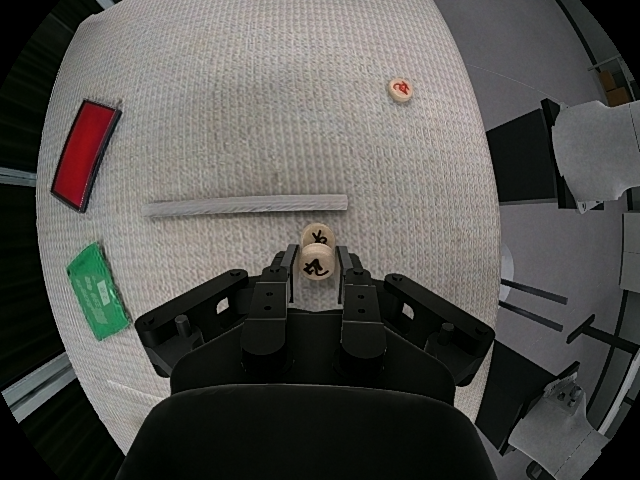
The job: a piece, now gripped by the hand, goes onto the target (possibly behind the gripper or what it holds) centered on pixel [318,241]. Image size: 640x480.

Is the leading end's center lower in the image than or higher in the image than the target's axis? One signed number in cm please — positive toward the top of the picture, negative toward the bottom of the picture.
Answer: -0.98

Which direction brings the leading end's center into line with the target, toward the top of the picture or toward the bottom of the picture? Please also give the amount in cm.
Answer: 0.98 cm up

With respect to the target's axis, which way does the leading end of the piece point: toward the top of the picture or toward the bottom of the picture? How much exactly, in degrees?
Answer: 28° up

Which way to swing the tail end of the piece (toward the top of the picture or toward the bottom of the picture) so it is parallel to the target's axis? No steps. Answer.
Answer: Up

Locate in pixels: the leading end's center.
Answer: [317, 256]

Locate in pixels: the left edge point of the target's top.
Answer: [302, 241]

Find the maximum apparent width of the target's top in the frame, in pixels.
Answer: 33

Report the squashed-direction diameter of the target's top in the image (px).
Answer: 32

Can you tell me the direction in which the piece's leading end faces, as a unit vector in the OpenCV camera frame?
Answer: [0.00, -0.53, 0.85]

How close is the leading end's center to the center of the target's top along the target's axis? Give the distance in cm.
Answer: Unclear from nearly end-on: about 0.60 to 2.50 cm. A side view would settle it.

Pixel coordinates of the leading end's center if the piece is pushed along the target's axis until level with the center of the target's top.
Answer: [316, 255]
